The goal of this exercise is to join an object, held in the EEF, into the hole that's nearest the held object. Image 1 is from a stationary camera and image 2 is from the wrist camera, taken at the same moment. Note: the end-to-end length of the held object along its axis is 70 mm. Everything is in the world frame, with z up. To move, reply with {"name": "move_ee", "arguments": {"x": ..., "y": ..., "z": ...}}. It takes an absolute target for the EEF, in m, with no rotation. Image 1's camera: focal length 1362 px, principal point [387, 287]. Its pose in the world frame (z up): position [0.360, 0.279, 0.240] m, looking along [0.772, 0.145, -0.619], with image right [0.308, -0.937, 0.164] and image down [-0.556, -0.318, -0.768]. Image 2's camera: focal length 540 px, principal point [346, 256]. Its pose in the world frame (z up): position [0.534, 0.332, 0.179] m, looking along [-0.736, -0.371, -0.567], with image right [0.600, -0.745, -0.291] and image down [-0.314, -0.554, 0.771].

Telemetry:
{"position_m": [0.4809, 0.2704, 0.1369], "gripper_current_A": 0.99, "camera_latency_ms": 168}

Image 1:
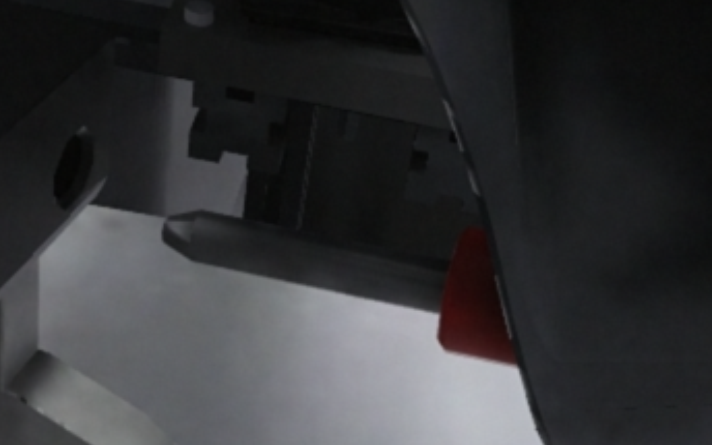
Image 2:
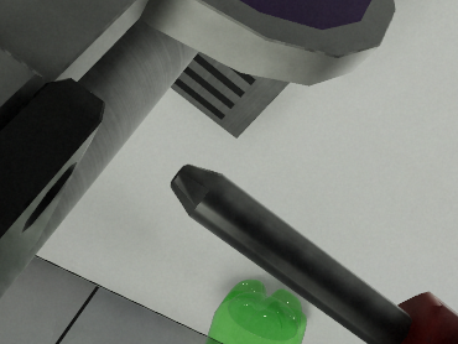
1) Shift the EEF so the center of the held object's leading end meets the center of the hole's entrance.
{"name": "move_ee", "arguments": {"x": 0.4755, "y": 0.2799, "z": 0.1453}}

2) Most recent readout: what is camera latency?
168 ms
